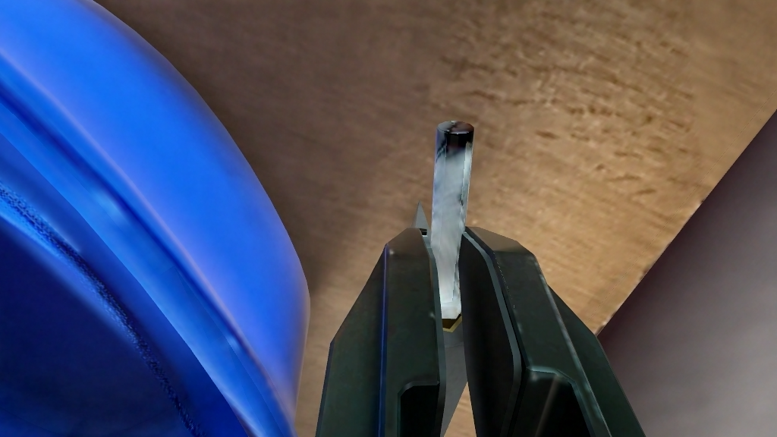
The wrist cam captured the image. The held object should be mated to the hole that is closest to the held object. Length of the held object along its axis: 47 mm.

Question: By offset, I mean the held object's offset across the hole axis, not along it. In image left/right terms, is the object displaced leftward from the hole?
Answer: No
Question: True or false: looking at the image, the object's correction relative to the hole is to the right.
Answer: False
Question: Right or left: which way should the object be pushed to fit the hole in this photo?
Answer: It should be pushed to the left.
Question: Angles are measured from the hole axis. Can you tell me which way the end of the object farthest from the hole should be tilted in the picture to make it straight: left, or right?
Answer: Right
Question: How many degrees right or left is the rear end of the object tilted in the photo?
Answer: 12° left.
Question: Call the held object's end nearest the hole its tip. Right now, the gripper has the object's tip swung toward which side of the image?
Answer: Right
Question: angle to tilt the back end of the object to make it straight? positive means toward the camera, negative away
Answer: -11°
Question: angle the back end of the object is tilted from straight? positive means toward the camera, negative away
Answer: +11°
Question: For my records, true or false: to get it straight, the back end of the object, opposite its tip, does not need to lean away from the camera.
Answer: False
